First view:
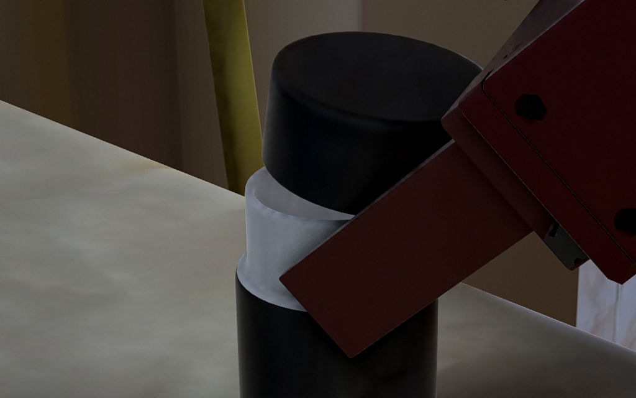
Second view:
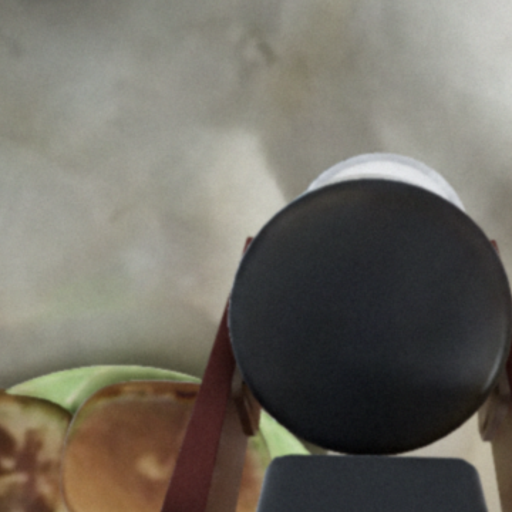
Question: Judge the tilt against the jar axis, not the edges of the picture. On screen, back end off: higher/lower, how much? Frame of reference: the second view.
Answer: Lower, 8.6°

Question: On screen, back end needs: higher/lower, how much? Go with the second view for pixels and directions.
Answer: Higher, 8.6°

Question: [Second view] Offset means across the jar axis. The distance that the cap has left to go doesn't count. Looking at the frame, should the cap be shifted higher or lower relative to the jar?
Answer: Higher

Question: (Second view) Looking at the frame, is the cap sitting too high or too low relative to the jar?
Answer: Too low

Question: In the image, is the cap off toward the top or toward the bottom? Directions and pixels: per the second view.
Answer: Bottom

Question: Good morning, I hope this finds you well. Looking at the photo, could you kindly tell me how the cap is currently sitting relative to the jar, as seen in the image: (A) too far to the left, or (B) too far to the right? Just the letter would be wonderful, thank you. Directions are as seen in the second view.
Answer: A
